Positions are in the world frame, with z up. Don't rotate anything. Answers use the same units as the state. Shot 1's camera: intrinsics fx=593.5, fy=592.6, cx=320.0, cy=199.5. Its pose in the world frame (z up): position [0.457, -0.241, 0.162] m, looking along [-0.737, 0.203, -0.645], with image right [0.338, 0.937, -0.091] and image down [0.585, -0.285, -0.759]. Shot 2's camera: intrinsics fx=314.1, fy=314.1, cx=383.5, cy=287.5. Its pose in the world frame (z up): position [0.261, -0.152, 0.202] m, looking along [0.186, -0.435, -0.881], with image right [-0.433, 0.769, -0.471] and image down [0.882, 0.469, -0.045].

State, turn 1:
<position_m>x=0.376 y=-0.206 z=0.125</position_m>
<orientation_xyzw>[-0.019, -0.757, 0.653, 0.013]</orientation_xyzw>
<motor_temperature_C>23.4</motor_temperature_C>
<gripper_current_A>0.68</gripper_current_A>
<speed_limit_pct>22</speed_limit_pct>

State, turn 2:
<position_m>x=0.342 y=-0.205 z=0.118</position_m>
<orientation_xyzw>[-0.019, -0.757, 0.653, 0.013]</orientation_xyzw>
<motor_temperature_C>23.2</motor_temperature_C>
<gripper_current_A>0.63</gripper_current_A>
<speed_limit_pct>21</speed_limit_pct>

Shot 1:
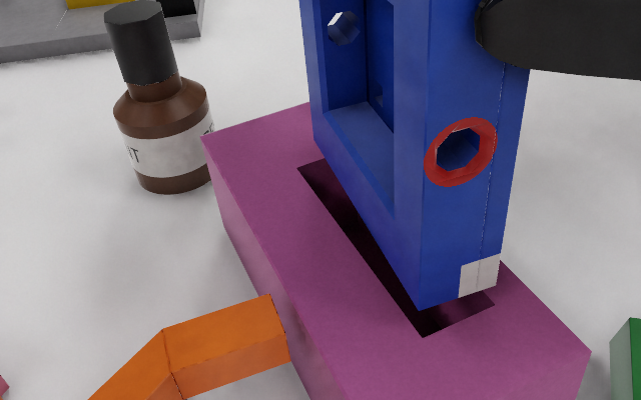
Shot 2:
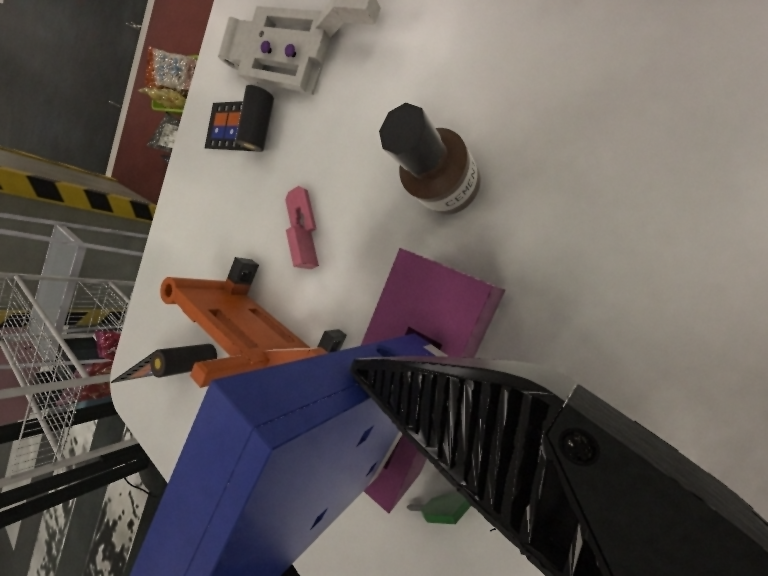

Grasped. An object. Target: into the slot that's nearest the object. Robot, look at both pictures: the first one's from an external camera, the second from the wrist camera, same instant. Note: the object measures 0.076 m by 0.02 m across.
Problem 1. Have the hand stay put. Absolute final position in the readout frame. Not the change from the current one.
x=0.342 y=-0.205 z=0.118
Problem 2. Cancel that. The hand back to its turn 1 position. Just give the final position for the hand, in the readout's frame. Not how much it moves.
x=0.376 y=-0.206 z=0.125
